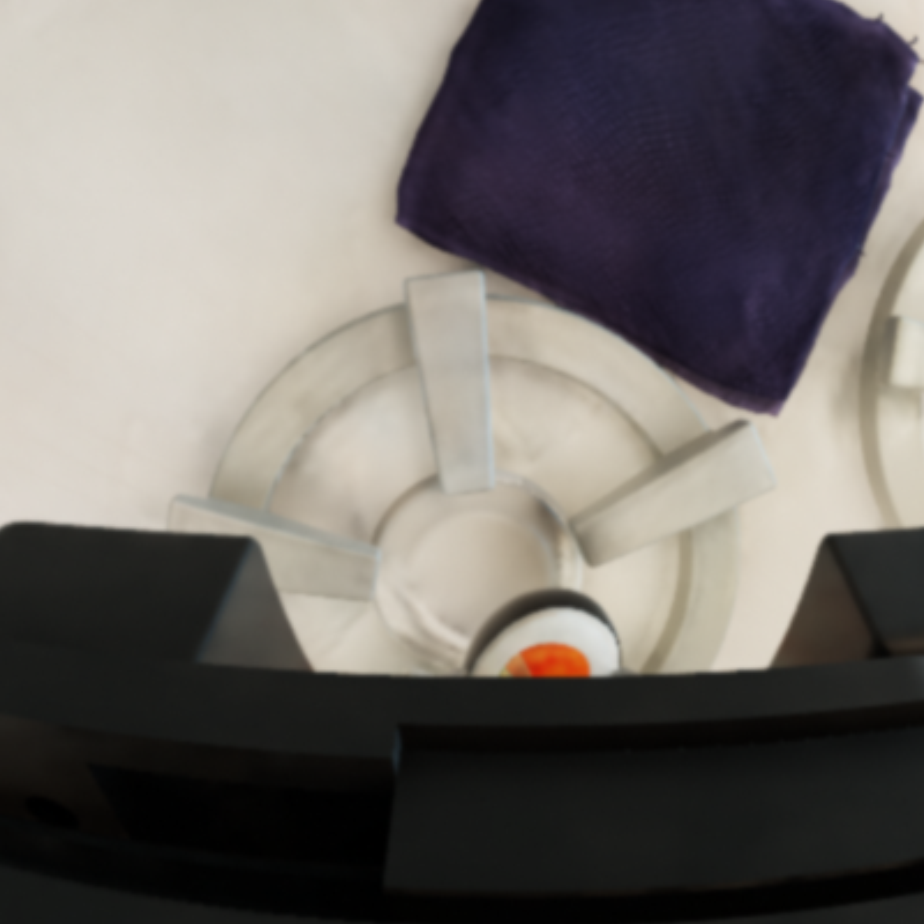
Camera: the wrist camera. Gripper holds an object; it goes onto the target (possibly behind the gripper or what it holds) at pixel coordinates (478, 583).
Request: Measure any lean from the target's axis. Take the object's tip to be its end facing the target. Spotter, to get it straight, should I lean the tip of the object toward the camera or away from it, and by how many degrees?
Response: Toward the camera, 10°

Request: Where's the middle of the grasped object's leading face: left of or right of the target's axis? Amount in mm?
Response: Right, 6 mm

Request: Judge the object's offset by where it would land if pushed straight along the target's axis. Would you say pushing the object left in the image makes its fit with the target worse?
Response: No

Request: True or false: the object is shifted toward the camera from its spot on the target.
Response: False

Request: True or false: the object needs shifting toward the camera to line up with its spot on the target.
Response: True

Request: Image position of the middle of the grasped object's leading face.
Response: [536, 665]

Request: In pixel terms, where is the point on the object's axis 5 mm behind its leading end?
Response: [539, 670]

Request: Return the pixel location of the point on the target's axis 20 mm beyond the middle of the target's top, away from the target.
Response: [486, 611]

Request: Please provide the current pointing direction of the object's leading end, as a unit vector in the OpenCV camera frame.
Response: [-0.09, 0.16, 0.98]

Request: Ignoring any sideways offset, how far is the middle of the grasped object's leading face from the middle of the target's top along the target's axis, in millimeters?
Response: 29 mm

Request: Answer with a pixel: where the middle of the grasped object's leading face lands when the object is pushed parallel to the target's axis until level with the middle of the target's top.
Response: [518, 618]

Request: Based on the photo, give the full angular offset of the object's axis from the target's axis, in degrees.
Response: 10°
